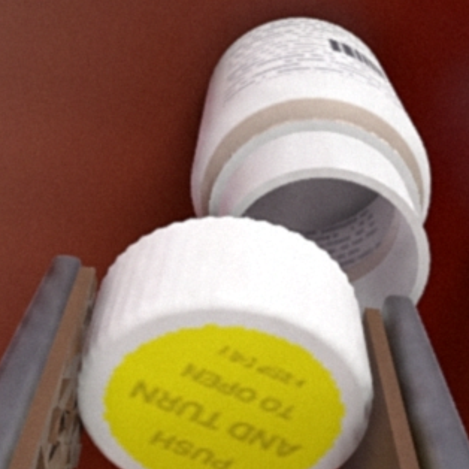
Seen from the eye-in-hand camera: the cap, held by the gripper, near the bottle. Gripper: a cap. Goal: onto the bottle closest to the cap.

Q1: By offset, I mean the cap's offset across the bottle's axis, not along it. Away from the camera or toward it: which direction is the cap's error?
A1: Away from the camera.
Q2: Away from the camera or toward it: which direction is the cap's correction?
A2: Toward the camera.
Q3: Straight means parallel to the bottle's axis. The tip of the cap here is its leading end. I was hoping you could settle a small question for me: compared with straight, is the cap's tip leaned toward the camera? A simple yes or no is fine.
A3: Yes
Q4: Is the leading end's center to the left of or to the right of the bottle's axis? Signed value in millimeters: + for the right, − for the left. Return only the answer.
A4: -14
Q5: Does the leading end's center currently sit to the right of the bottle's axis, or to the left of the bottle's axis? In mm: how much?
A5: Left, 14 mm
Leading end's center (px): (226, 322)
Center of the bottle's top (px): (320, 264)
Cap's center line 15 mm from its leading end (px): (222, 413)
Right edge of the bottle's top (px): (430, 262)
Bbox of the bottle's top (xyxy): [213, 166, 429, 353]
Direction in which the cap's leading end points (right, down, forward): [0.04, -0.44, 0.89]
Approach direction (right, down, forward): [0.05, -0.31, 0.95]
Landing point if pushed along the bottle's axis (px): (227, 302)
